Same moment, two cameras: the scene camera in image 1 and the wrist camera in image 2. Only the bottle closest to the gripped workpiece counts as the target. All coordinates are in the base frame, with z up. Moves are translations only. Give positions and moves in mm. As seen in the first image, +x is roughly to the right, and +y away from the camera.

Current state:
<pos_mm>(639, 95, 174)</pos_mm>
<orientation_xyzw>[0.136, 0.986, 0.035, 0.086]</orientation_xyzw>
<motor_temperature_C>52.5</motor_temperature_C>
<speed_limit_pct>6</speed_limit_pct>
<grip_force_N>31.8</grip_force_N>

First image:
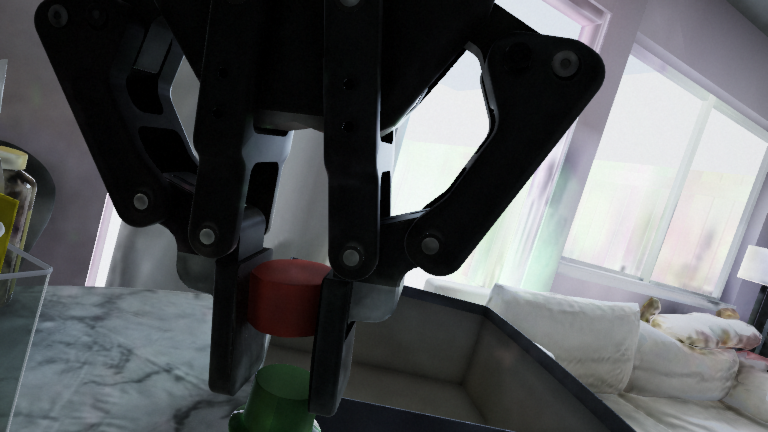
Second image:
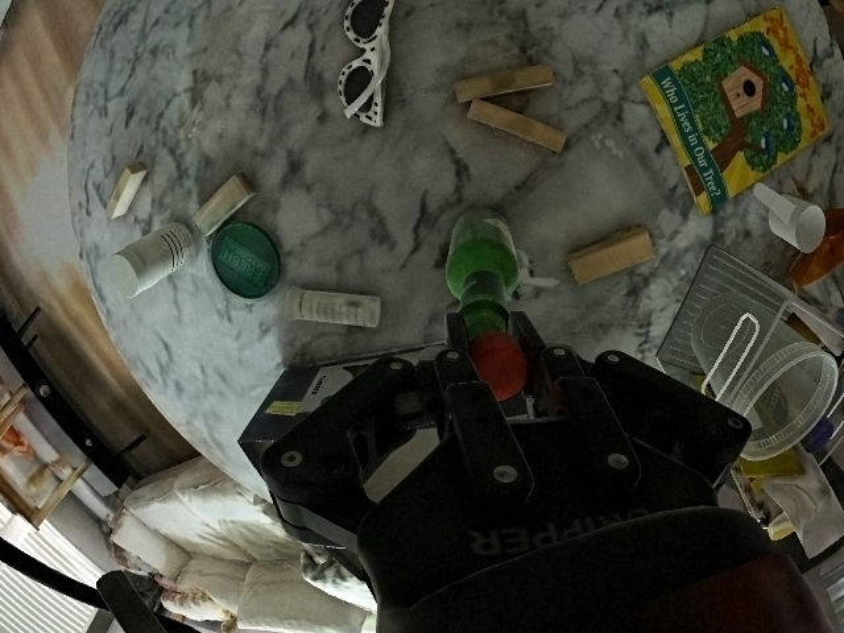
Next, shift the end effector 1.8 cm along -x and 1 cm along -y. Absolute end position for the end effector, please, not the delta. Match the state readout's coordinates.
(621, 85, 174)
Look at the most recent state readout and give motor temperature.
52.5 C
